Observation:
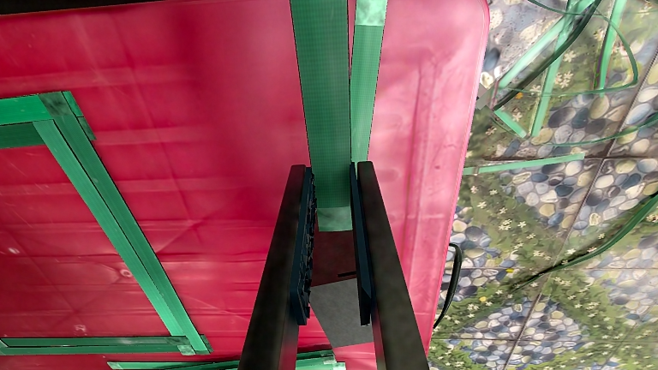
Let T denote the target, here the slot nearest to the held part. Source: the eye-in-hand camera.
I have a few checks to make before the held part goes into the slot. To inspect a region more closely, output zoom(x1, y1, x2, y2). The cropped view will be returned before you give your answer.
zoom(180, 140, 410, 370)
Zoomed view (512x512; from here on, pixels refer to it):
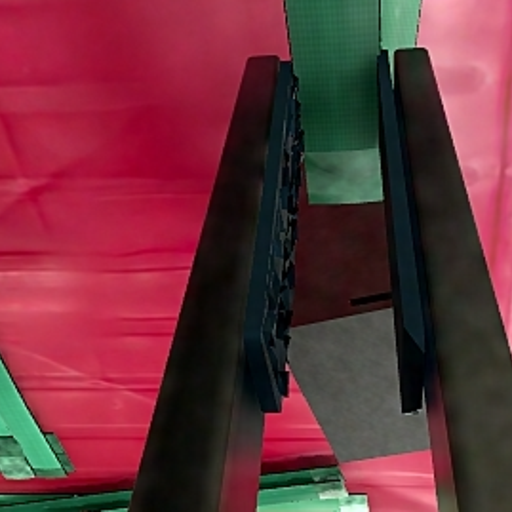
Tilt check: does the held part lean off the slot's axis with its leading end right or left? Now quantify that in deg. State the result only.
Left, 12°
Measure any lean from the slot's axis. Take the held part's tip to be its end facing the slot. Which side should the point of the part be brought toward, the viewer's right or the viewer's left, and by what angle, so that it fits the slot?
The viewer's right, 12°
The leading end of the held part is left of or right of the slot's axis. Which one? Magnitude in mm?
Left, 0.2 mm
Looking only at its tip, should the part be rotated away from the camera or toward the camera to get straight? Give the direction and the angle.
Toward the camera, 10°
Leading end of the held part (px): [346, 201]
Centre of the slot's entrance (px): [384, 296]
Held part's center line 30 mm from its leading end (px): [337, 78]
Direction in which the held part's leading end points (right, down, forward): [0.07, 0.82, 0.57]
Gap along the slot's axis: 25.6 mm
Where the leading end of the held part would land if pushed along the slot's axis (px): [380, 288]
